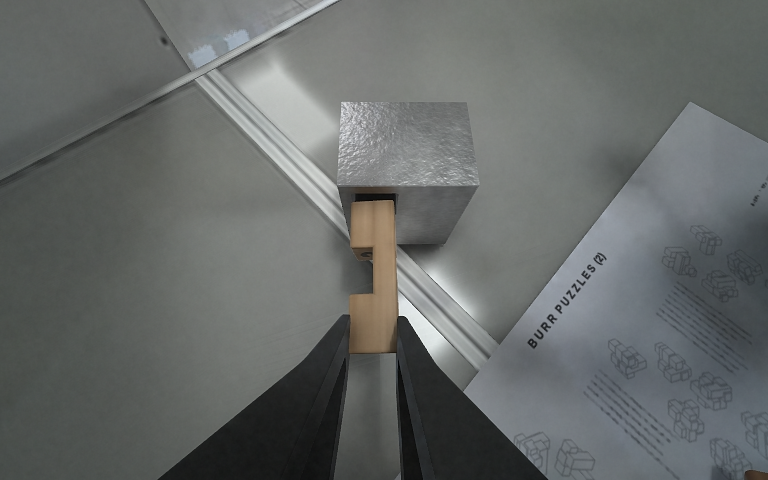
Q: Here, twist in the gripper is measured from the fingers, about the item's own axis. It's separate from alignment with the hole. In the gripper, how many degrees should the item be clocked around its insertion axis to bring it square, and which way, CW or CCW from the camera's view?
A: 5° CW

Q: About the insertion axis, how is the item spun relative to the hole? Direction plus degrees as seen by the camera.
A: CCW 5°

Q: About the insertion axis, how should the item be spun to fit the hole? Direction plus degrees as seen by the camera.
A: CW 5°
